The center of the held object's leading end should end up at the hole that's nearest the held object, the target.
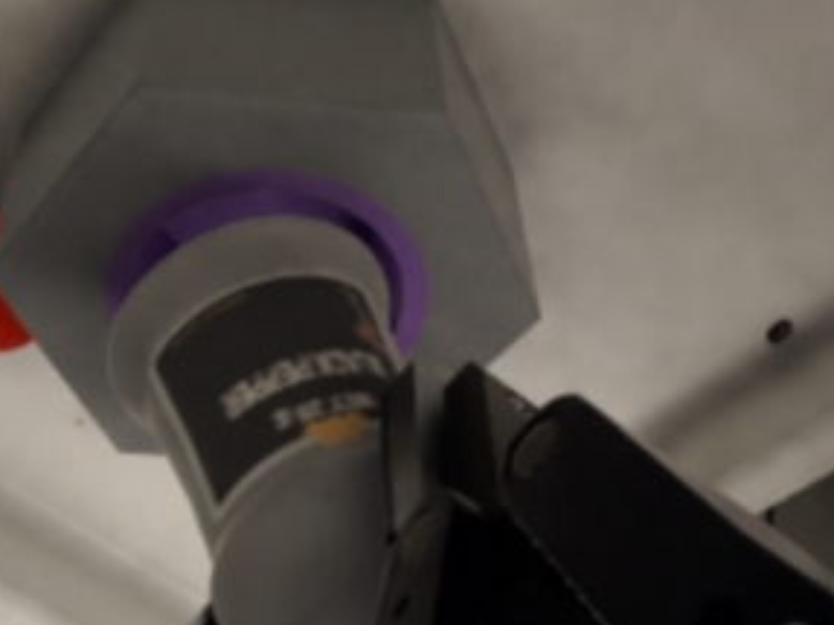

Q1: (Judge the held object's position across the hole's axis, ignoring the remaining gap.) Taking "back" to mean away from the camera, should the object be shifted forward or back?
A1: back
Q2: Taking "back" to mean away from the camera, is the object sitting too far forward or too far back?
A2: too far forward
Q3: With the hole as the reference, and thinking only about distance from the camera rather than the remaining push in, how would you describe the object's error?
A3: Closer to the camera than the target
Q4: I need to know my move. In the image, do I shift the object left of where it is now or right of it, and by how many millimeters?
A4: Right of it, 3 mm
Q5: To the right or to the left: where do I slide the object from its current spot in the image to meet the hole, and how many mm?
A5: To the right, 3 mm
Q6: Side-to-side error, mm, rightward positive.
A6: -3 mm
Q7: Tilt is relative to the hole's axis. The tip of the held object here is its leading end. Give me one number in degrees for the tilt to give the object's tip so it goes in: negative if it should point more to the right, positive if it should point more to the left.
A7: -19°
